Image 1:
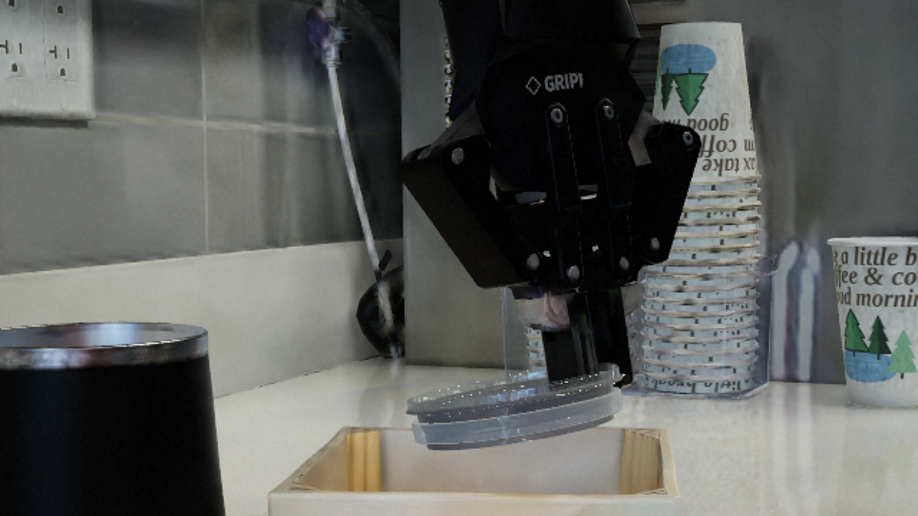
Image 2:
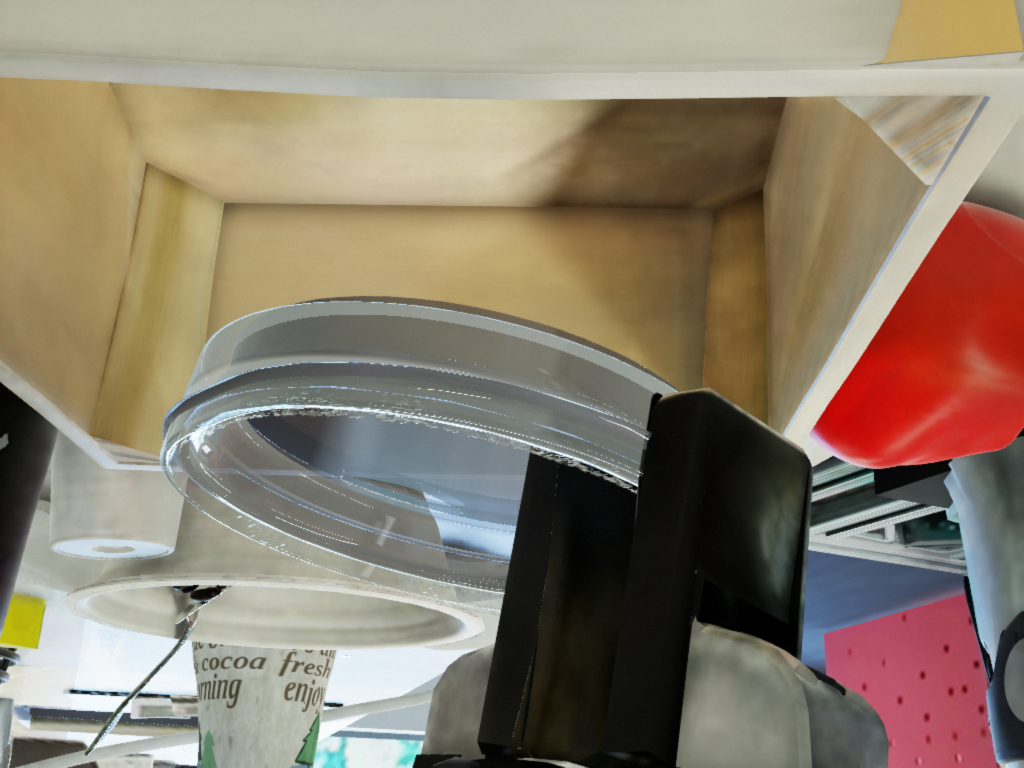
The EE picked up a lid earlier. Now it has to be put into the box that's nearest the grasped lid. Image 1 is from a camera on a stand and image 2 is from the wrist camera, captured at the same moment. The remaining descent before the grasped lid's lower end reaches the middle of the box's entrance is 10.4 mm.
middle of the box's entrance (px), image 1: x=489, y=459
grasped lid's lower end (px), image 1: x=520, y=432
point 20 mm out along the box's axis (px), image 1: x=489, y=404
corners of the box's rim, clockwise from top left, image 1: x=281, y=492, x=352, y=428, x=660, y=432, x=665, y=498
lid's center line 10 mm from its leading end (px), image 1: x=515, y=404
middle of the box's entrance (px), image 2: x=395, y=342
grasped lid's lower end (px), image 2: x=472, y=417
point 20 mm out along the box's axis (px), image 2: x=385, y=477
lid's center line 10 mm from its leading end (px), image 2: x=457, y=483
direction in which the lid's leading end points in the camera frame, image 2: [0.19, -0.90, 0.40]
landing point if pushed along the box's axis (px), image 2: x=475, y=349
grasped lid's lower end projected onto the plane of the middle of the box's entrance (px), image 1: x=520, y=460
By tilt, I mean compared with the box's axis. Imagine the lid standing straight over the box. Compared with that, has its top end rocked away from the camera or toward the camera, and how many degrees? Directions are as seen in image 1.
Away from the camera, 4 degrees.
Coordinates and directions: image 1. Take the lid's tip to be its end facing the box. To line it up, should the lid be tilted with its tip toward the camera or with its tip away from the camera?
Tilt it 4° with its tip away from the camera.
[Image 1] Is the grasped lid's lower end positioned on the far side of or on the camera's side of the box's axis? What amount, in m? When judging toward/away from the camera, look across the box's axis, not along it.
0.0028 m to the camera's side
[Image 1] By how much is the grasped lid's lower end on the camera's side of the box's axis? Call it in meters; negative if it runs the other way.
0.0028
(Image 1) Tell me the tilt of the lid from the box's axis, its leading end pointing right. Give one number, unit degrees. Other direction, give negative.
9
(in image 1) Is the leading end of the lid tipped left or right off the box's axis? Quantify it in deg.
9 degrees right
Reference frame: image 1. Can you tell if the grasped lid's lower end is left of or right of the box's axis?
right
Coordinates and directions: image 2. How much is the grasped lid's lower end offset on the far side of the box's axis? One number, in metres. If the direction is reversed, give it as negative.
0.0006
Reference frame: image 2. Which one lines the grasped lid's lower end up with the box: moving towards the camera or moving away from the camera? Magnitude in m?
0.0006 m towards
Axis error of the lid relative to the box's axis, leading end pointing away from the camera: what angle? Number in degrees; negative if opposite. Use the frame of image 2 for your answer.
2
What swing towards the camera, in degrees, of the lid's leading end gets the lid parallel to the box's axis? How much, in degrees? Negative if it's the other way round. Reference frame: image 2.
2
